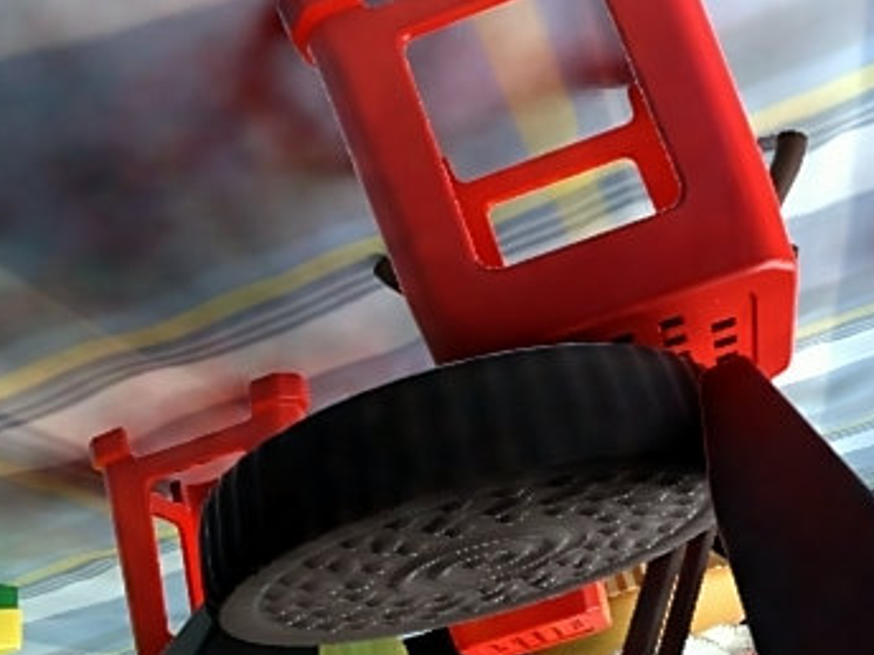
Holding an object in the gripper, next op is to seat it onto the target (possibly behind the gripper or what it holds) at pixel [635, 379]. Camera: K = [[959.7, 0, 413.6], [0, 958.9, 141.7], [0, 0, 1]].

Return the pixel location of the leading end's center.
[463, 463]

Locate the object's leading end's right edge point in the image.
[720, 386]

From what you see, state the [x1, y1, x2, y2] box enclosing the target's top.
[428, 250, 807, 471]

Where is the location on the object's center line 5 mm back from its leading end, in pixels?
[478, 522]

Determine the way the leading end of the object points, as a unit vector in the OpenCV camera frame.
[-0.22, -0.78, 0.59]

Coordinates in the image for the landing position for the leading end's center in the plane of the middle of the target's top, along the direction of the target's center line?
[458, 443]

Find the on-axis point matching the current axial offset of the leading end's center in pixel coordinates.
[643, 399]

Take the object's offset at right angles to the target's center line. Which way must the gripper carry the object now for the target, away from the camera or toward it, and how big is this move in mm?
Toward the camera, 2.7 mm.

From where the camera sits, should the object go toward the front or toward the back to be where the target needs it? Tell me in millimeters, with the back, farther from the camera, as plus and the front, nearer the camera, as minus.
-2.7 mm

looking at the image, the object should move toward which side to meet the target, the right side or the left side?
the right side

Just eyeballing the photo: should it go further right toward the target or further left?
It should go further right.

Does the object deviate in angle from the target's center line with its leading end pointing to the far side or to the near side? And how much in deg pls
1 degree to the far side

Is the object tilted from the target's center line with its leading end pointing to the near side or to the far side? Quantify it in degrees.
1 degree to the far side
